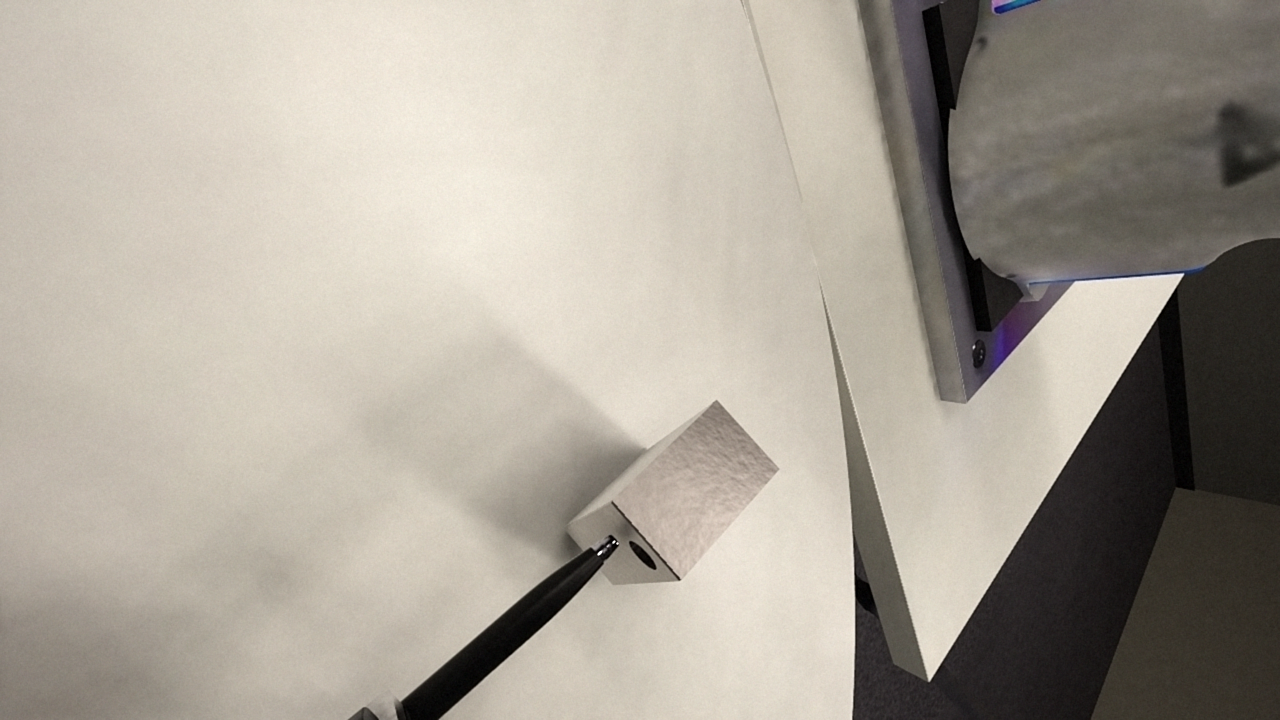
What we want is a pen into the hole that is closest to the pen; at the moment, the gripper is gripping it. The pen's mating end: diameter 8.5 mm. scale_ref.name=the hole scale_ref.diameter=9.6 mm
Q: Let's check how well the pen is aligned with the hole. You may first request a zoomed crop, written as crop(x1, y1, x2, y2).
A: crop(500, 490, 670, 660)
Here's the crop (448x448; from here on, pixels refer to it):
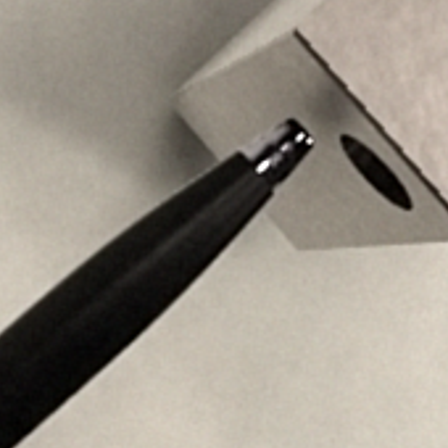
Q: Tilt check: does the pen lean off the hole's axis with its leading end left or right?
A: right
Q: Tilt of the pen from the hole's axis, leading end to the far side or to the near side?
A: near side
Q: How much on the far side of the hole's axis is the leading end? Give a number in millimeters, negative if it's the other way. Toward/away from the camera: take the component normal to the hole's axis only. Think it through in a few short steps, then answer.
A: Leading end at (303, 130), hole at (375, 172)
Gap along the axis ≈ 1.5 mm
Pushed straight in, it lands at (314, 120)
Its miss has a component of 9.0 px to the far side
Scale that way ≈ 2.67 px/mm
Offset = 9.0 / 2.67 = 3.4 mm
Answer: 3.4
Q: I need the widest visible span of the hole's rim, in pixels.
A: 103
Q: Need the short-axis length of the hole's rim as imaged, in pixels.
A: 26
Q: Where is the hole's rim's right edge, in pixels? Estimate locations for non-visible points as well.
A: (411, 210)
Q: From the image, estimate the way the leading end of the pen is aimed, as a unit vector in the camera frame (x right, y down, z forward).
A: [0.75, -0.55, 0.37]
